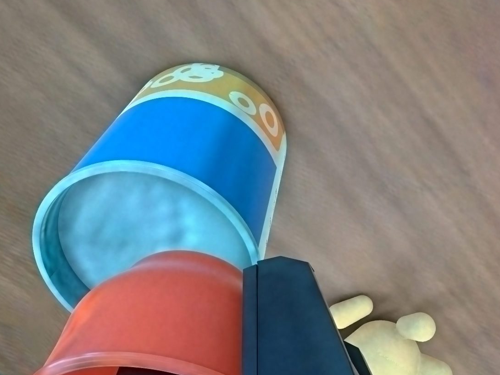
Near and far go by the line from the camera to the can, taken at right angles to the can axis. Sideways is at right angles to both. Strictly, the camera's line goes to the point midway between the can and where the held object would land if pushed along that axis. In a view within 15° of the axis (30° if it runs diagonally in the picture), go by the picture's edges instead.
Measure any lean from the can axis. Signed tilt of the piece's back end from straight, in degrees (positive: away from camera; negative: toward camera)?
+8°

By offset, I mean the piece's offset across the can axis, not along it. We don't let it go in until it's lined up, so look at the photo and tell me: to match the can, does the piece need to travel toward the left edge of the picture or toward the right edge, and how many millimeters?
Toward the left edge, 13 mm

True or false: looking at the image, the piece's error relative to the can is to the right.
True

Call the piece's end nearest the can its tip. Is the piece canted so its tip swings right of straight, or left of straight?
Left

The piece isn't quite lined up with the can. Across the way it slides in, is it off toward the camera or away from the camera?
toward

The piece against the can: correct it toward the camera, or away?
away
